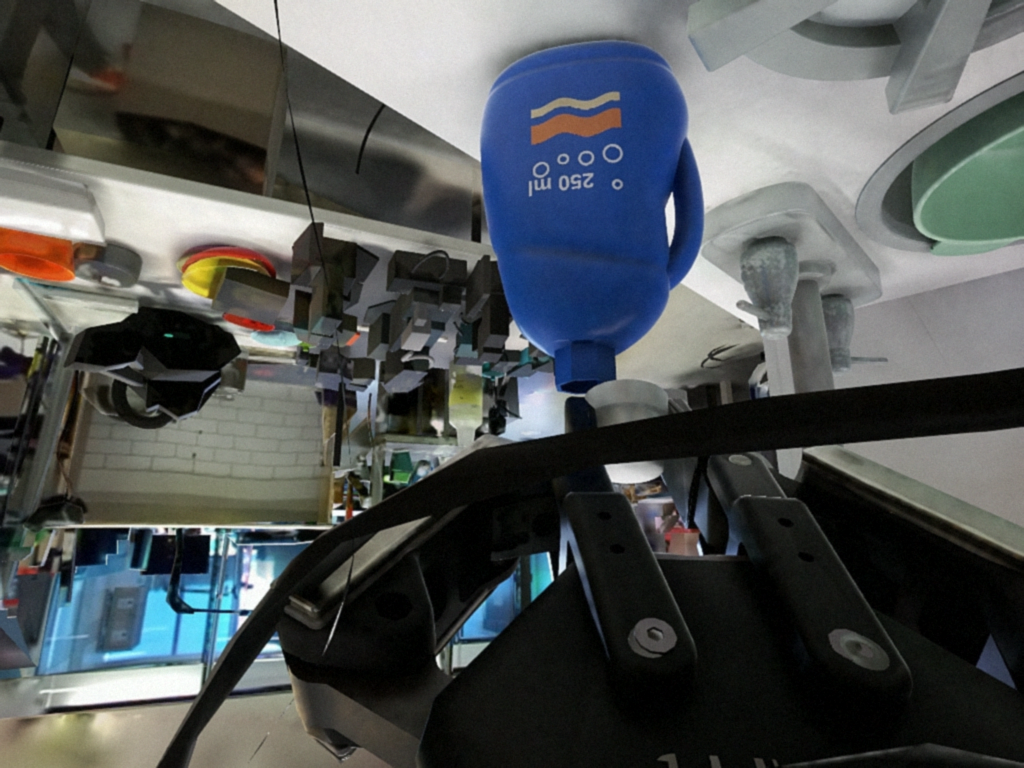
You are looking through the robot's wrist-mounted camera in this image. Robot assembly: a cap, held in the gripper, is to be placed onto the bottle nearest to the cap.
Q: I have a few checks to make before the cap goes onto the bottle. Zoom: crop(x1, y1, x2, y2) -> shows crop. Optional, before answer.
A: crop(540, 280, 780, 520)
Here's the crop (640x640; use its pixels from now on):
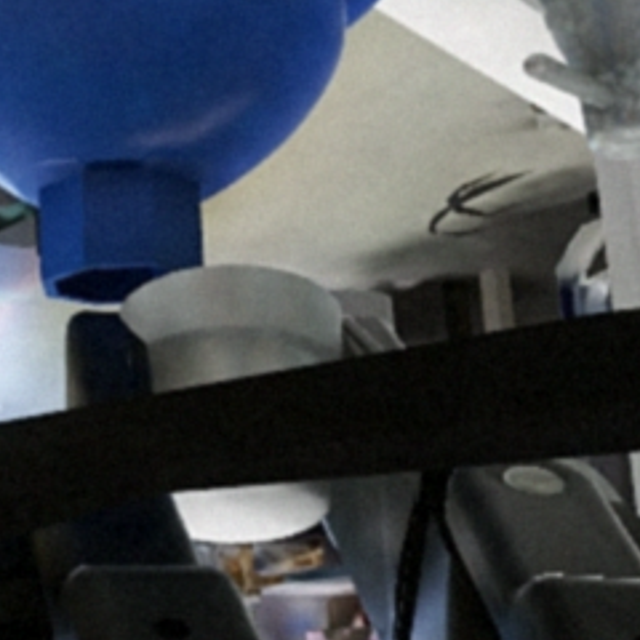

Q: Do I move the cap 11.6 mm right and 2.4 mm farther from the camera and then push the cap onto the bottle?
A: Not yet. That move goes the wrong way. Tilt the cap's tail end 15° farther from the camera, pivoting on its leading end. Move the cap 11.6 mm left and 2.4 mm farther from the camera. Then push it straight on.

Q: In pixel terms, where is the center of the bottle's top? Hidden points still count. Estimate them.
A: (123, 285)

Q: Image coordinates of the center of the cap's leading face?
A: (227, 317)

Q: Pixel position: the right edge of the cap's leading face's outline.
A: (343, 313)

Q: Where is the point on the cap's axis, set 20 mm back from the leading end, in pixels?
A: (238, 482)

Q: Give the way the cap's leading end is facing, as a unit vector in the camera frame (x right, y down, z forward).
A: [0.05, -0.86, 0.50]

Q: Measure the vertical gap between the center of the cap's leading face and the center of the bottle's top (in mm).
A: 5.0 mm

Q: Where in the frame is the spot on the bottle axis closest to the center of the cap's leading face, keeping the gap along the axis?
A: (125, 326)

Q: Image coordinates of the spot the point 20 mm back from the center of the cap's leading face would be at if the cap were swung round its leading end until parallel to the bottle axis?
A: (237, 495)

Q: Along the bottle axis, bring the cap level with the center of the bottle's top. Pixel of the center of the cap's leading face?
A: (225, 275)
